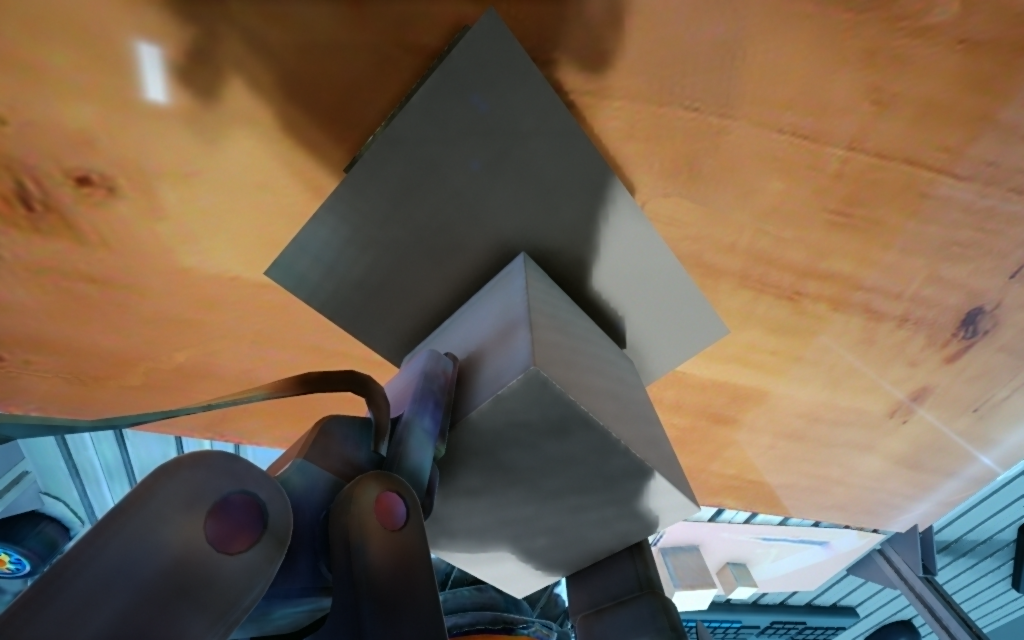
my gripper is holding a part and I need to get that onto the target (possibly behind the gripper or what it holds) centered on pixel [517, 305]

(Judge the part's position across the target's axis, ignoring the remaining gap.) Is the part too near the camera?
No
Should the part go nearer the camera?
Yes
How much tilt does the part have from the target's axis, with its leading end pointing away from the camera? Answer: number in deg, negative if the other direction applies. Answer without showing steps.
1
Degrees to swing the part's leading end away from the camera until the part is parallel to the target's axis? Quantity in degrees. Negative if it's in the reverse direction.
-1
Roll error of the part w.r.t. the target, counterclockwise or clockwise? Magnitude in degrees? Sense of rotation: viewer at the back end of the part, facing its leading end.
counterclockwise, 1°
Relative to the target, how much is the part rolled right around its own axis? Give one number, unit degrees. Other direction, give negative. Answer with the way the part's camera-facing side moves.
-1
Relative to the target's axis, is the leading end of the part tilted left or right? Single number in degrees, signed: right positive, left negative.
3
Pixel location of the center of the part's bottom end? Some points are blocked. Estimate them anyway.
(519, 359)
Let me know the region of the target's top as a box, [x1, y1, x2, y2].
[261, 1, 732, 462]
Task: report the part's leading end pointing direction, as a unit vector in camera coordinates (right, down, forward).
[-0.01, -0.51, 0.86]
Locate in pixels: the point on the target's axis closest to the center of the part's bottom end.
(518, 313)
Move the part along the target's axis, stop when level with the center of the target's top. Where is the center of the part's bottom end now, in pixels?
(517, 351)
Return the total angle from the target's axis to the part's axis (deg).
3°
